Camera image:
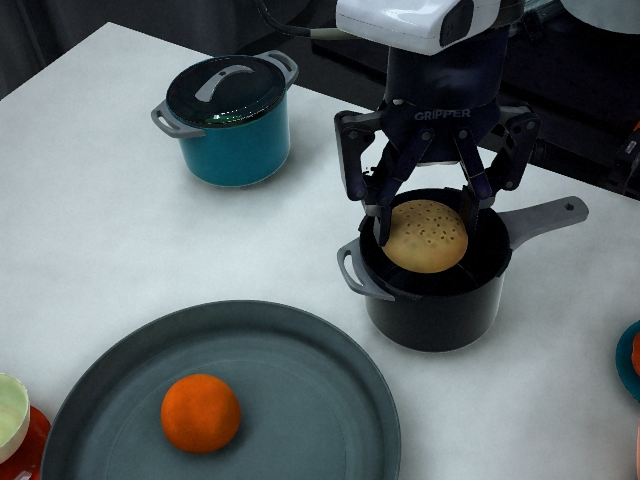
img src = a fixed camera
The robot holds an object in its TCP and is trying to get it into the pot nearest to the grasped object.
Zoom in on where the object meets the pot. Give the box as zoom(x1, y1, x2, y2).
zoom(260, 140, 590, 470)
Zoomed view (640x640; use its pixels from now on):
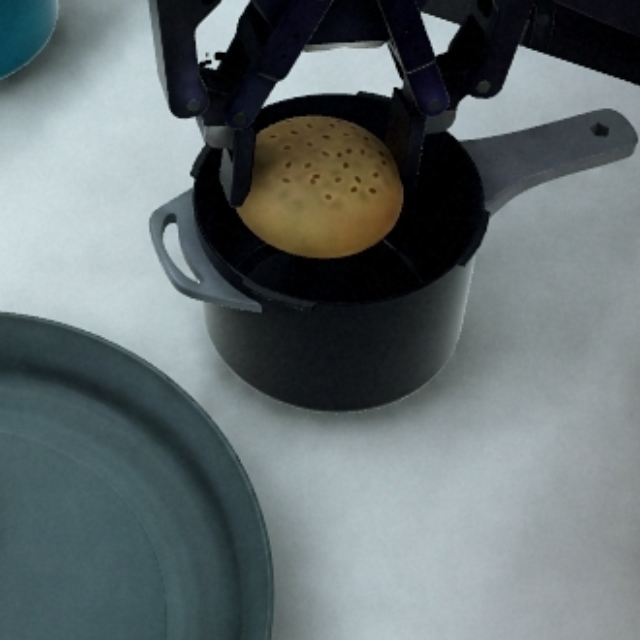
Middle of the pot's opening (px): (337, 194)
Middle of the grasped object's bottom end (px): (316, 194)
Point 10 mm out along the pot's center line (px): (338, 176)
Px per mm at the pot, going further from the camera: 1.9
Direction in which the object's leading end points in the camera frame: [-0.03, 0.68, 0.73]
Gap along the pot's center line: 4.0 mm
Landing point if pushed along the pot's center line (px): (316, 201)
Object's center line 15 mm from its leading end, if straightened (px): (317, 168)
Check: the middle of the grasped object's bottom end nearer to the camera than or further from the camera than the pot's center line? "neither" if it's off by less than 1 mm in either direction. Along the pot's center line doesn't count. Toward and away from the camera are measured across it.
Nearer
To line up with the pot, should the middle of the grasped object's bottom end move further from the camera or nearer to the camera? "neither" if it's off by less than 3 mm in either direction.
Further
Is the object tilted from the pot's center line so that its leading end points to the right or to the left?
Left
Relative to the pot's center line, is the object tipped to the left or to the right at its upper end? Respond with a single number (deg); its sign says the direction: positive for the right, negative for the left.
6
